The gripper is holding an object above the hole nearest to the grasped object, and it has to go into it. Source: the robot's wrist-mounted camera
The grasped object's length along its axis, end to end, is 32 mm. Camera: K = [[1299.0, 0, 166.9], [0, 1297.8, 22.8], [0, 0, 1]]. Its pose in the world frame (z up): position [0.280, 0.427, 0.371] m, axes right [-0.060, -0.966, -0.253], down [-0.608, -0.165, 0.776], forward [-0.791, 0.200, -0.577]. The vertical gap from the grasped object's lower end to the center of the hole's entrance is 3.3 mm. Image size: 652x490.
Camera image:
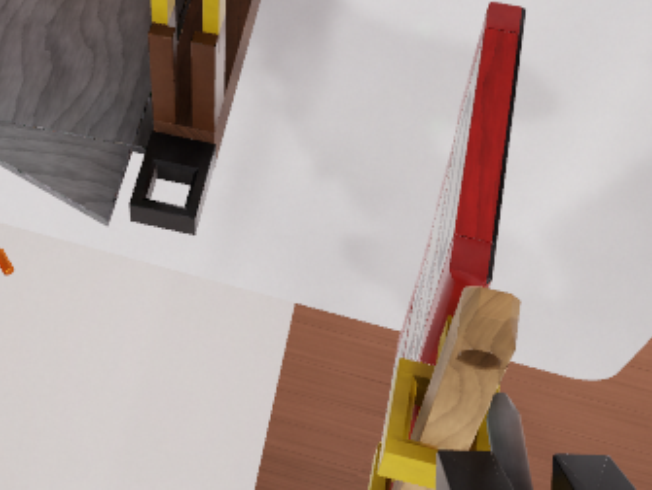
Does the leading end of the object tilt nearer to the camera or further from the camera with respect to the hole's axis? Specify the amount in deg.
Further, 7°
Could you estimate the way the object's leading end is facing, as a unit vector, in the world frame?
[-0.14, 0.22, -0.96]
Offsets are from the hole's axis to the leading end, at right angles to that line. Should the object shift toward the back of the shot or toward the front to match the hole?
Toward the front
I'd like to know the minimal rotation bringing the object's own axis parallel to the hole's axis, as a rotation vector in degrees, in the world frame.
[-13, -8, 0]
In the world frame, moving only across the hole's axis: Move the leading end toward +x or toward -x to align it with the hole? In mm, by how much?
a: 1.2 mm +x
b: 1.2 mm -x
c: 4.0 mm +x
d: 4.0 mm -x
c
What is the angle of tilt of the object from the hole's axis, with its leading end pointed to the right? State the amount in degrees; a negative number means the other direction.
-14
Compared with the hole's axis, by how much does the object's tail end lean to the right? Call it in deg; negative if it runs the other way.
14
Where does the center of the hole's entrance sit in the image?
[479, 359]
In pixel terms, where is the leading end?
[499, 394]
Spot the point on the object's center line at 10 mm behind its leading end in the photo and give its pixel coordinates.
[508, 453]
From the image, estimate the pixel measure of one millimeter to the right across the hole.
6.5
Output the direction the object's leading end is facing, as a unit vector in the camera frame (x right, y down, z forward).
[0.04, -0.70, 0.71]
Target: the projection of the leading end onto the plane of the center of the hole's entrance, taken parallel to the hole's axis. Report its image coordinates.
[501, 374]
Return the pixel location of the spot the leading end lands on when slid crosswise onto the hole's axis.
[477, 379]
